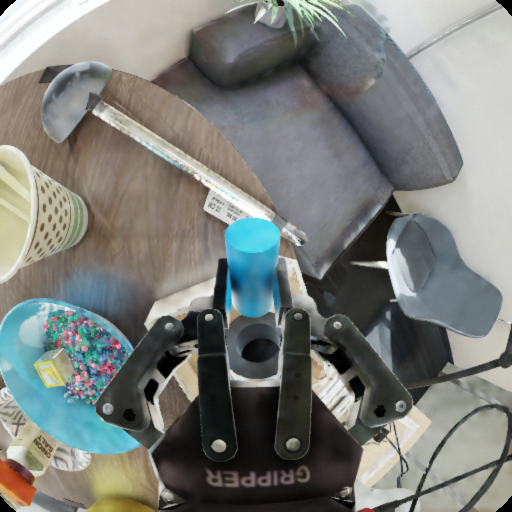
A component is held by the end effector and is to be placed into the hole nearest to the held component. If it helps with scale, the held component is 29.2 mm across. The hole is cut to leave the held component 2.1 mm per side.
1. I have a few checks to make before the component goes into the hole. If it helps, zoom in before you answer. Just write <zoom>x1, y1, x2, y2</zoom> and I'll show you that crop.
<zoom>150, 200, 340, 390</zoom>
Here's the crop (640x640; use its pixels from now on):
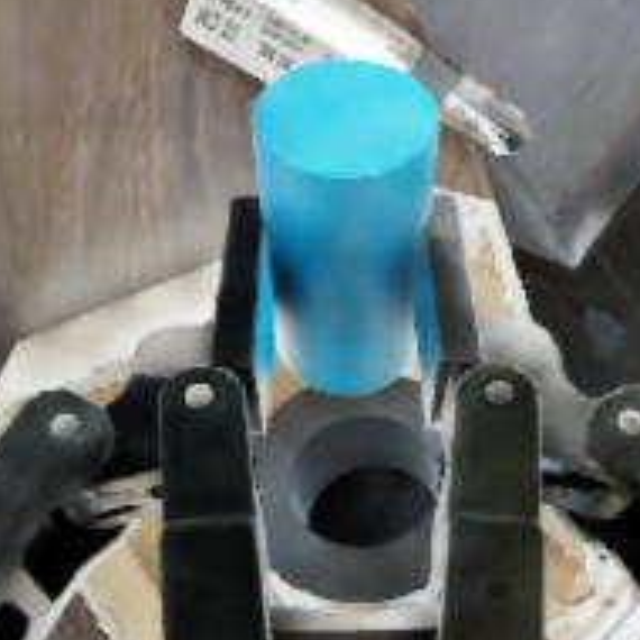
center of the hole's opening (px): [362, 478]
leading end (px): [347, 337]
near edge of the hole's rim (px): [377, 545]
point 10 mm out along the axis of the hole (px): [358, 458]
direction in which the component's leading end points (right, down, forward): [0.00, 0.72, 0.69]
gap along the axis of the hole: 29.5 mm
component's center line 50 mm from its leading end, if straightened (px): [310, 156]
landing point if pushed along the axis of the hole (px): [362, 410]

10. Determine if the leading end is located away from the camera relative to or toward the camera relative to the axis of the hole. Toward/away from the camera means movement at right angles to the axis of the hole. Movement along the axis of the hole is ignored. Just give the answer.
away

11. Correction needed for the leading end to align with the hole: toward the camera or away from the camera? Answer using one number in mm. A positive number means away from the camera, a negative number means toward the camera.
-17.9

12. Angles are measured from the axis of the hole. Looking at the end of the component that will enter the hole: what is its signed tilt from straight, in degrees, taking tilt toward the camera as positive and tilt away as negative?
-2.0°

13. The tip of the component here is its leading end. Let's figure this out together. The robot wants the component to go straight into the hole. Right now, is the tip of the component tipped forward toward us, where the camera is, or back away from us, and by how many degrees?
Back away from us, 2.0 degrees.

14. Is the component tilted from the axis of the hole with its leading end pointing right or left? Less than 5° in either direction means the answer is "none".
left

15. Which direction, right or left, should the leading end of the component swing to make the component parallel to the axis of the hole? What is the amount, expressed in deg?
right, 6.4°

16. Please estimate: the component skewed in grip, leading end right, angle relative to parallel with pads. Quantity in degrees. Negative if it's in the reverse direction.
0.6
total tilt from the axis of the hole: 6.7°
